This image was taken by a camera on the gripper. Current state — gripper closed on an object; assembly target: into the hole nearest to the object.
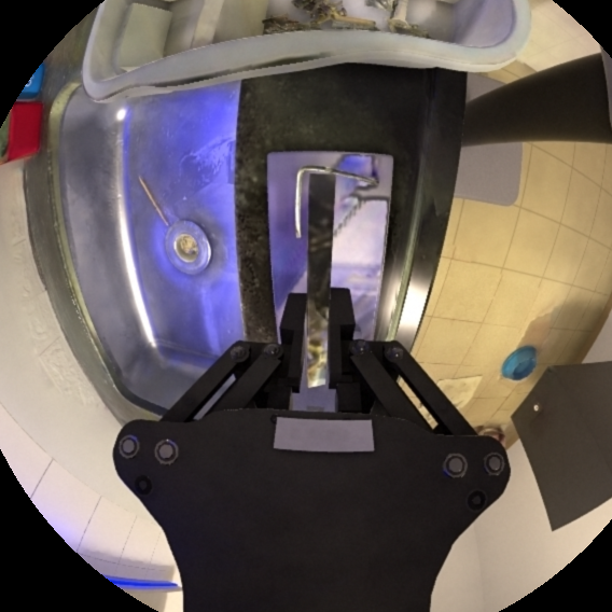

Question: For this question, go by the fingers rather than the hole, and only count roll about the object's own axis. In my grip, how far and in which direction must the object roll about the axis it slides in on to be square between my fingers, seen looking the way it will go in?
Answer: 20° clockwise
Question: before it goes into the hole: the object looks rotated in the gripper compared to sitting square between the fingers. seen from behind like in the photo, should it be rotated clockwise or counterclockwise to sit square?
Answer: clockwise
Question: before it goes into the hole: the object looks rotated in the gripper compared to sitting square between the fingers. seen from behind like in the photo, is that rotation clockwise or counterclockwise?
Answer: counterclockwise
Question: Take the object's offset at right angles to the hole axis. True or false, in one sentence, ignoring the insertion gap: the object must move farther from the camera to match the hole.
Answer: True, it must move farther from the camera.
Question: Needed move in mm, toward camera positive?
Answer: -6 mm
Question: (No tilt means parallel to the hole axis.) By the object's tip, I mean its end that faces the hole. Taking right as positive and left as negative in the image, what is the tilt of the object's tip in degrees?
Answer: -2°
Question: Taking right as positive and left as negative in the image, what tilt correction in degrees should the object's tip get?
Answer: 2°
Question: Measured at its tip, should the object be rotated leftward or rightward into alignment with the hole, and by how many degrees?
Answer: Rightward, 2°
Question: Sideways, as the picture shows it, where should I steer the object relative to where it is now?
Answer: Further left
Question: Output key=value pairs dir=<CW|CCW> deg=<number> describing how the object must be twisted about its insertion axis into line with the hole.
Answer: dir=CW deg=25
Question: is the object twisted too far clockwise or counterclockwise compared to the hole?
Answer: counterclockwise
